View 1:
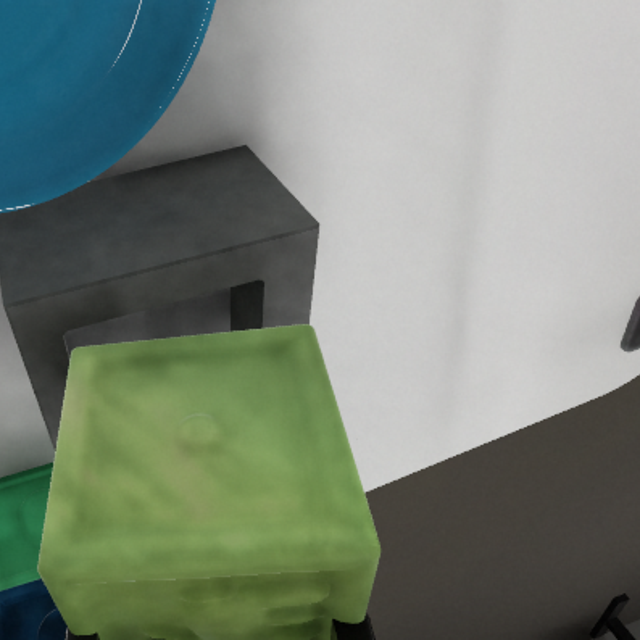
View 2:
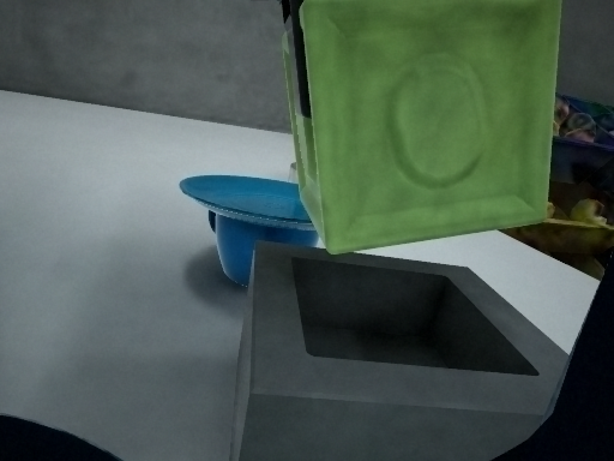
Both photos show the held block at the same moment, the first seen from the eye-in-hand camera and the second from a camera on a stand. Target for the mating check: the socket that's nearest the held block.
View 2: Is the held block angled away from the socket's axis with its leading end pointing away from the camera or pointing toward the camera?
Away
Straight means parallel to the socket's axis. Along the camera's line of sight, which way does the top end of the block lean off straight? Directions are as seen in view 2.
Toward the camera
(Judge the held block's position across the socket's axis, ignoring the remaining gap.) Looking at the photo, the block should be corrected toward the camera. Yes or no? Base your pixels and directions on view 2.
Yes
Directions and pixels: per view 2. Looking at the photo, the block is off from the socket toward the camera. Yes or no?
No
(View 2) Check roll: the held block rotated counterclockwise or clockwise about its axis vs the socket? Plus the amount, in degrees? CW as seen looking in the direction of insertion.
2° counterclockwise
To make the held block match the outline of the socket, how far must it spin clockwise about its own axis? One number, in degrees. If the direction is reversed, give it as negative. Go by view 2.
2
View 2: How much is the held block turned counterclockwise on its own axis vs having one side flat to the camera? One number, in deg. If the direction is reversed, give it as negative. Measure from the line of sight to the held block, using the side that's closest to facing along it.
20
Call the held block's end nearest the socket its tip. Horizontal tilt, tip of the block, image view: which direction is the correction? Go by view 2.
Left
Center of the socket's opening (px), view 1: (172, 375)
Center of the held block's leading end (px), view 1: (198, 410)
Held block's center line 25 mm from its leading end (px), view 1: (204, 497)
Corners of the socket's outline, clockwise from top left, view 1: (60, 331), (264, 278), (259, 409), (95, 456)
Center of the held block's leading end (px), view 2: (402, 211)
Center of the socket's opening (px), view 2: (394, 305)
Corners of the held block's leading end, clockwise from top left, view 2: (299, 202), (448, 182), (551, 224), (328, 257)
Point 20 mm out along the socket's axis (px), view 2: (411, 239)
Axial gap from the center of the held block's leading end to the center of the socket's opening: 24.5 mm
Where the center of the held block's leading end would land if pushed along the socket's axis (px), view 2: (383, 286)
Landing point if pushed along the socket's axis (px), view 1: (170, 345)
